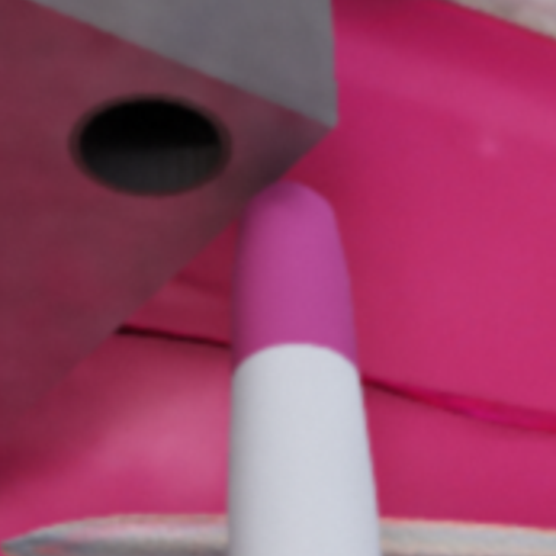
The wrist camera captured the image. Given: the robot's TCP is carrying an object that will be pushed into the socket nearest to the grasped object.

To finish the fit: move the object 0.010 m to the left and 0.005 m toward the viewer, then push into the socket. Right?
Not yet. Swing the object's back end 7° away from the viewer, pivoting on its leading end. Then make that move, and push it straight in.
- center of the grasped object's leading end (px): (285,200)
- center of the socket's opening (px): (150,147)
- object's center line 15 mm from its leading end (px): (294,361)
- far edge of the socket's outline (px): (152,191)
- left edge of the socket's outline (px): (78,147)
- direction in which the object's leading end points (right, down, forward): [0.05, -0.70, 0.72]
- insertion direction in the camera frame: [0.05, -0.77, 0.63]

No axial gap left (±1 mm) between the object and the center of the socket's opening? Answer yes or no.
yes
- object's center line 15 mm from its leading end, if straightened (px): (291,377)
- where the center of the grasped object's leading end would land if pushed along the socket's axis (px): (285,190)
